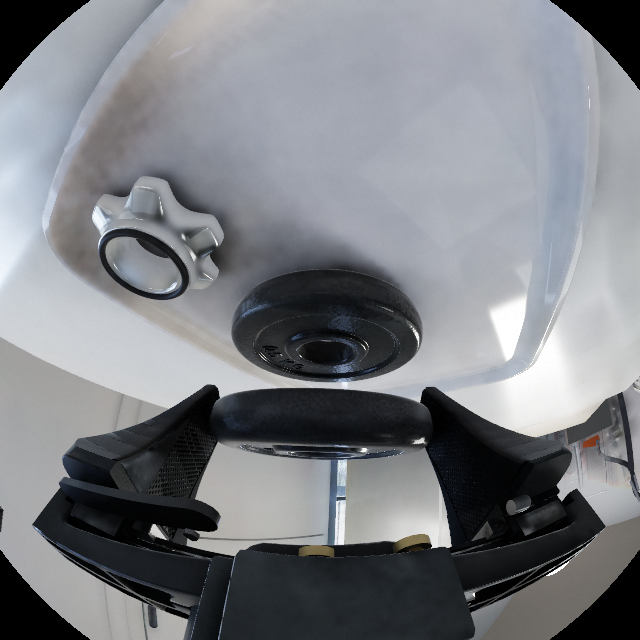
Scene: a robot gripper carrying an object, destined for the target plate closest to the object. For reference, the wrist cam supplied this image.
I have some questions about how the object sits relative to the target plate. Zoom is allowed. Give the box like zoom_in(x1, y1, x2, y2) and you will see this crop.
zoom_in(150, 240, 470, 560)
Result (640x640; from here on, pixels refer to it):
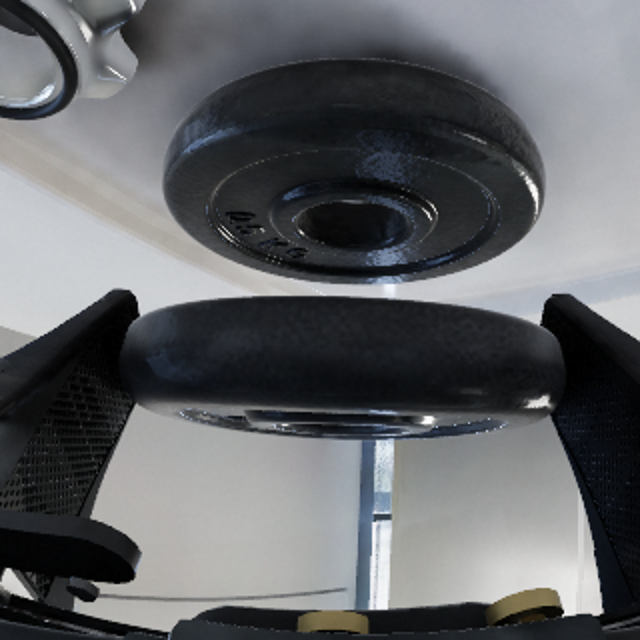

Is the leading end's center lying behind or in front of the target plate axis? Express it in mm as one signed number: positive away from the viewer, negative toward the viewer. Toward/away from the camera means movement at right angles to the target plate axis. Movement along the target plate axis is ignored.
-0.3

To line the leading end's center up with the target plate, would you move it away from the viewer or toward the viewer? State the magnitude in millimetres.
away, 0.3 mm

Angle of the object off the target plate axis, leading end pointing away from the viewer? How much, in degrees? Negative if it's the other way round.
1

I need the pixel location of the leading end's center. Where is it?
(342, 357)

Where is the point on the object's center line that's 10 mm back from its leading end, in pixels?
(341, 402)

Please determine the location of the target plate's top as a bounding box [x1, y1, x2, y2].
[166, 124, 536, 287]

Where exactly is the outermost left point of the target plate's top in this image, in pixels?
(171, 221)

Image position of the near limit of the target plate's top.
(354, 123)

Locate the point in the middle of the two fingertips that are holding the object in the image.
(342, 336)

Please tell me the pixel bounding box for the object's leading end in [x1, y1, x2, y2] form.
[130, 290, 556, 388]

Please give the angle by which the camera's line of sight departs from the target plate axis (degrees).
66°

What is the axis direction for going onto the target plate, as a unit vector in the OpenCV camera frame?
[0.05, -0.85, 0.52]

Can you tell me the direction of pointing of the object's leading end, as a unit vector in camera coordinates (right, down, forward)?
[0.04, -0.84, 0.54]

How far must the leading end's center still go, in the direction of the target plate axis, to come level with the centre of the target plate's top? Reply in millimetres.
31.0 mm

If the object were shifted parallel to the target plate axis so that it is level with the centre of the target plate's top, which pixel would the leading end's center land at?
(348, 230)
